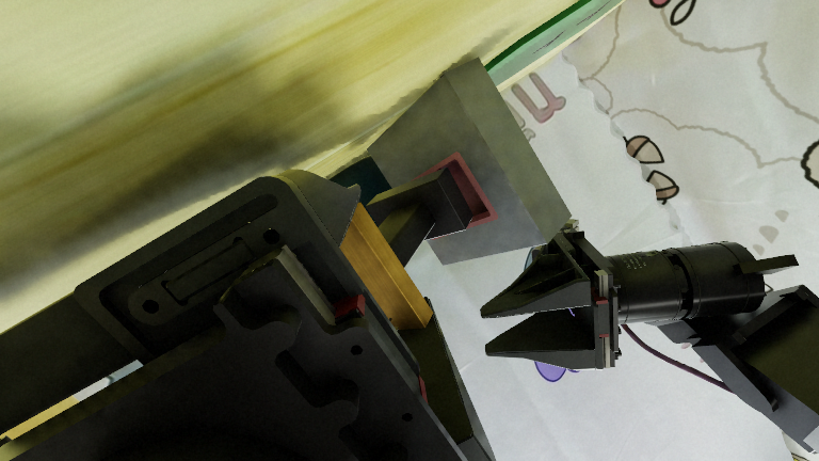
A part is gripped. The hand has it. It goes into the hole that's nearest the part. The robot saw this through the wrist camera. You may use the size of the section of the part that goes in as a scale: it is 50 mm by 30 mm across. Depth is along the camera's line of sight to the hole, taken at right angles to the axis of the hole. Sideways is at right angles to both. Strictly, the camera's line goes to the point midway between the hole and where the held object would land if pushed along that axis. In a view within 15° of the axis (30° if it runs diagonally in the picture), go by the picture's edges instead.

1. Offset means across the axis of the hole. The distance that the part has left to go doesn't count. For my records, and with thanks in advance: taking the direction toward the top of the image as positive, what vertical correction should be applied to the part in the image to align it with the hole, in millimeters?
-5.7 mm
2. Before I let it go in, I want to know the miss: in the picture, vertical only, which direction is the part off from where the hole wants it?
Up
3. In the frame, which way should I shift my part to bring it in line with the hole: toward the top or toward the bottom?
bottom
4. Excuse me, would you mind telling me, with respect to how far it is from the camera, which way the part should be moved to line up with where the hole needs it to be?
Farther from the camera
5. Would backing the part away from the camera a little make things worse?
No
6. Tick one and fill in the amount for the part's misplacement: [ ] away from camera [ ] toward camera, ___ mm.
Toward camera, 5.8 mm
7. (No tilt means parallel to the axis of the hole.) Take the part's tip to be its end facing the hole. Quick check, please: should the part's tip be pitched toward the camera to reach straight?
Yes
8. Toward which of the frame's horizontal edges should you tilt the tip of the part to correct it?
Toward the bottom edge
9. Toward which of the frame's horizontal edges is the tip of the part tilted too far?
Toward the top edge
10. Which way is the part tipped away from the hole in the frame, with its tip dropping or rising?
rising
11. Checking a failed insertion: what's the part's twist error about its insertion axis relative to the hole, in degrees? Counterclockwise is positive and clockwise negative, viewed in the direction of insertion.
-10.4°
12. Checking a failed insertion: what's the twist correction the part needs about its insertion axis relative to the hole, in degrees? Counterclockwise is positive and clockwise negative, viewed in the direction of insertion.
10.4°
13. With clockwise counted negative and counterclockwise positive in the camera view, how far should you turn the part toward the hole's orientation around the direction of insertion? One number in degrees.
+10.4°
